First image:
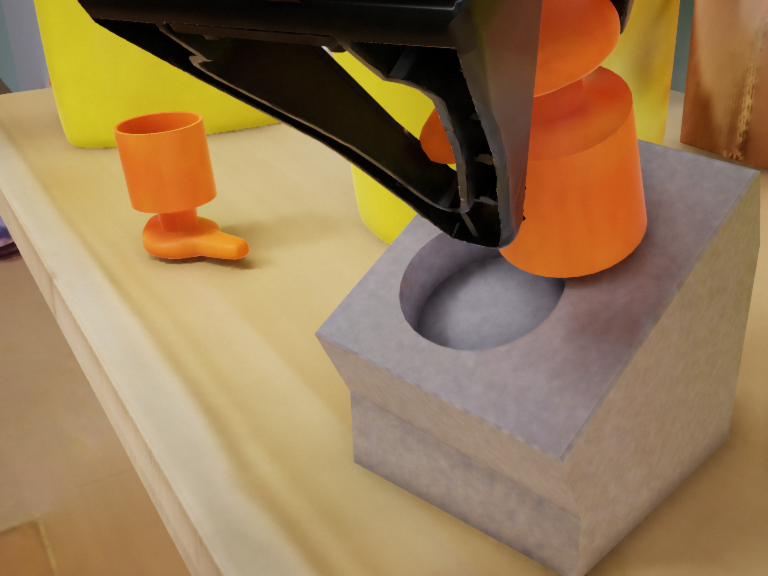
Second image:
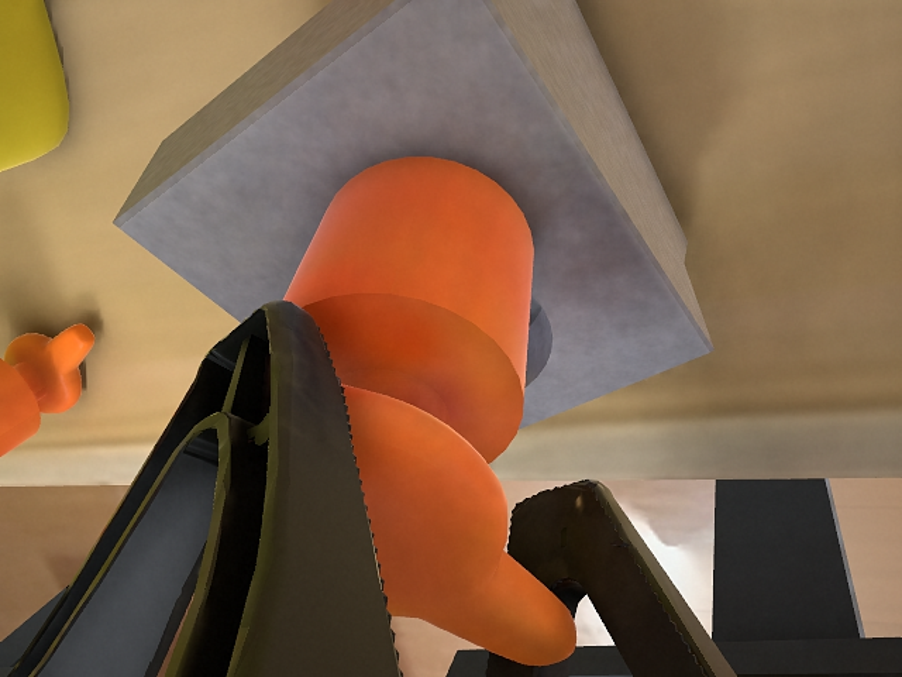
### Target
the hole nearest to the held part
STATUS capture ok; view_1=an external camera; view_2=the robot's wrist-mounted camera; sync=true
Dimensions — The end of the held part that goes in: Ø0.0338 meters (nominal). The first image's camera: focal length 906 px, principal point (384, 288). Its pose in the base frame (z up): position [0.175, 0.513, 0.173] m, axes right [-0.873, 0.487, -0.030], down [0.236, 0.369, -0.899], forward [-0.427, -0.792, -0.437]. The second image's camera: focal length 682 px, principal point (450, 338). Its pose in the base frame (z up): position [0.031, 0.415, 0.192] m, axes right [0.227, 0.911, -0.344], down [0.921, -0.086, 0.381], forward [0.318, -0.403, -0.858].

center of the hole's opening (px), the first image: (480, 280)
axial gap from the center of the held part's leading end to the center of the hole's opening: 2.4 mm
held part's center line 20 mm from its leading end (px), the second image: (409, 340)
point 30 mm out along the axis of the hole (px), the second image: (444, 491)
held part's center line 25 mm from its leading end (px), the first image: (557, 131)
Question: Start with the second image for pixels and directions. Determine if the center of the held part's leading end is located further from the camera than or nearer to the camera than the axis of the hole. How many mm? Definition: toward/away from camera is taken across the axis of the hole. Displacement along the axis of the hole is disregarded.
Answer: 22.4 mm nearer
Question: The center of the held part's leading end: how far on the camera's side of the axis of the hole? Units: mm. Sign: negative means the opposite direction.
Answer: 22.4
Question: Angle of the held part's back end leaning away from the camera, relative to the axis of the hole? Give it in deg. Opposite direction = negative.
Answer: -5
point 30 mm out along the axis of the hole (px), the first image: (446, 185)
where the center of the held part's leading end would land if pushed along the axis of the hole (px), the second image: (426, 246)
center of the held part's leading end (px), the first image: (568, 223)
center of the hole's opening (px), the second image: (448, 346)
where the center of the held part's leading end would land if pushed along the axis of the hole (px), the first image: (570, 231)
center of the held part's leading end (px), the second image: (426, 256)
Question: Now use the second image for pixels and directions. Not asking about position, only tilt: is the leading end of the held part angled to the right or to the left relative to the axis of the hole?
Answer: right
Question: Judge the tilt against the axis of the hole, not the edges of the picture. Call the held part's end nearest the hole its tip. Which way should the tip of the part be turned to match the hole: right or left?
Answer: Left
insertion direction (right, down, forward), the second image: [0.02, -0.71, 0.70]
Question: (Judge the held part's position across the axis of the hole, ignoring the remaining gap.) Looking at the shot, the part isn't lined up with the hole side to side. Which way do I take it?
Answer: Right
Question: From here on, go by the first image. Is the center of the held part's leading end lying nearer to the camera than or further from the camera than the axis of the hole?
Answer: further
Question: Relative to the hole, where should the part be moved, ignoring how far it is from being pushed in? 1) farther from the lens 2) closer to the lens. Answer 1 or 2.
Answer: 2
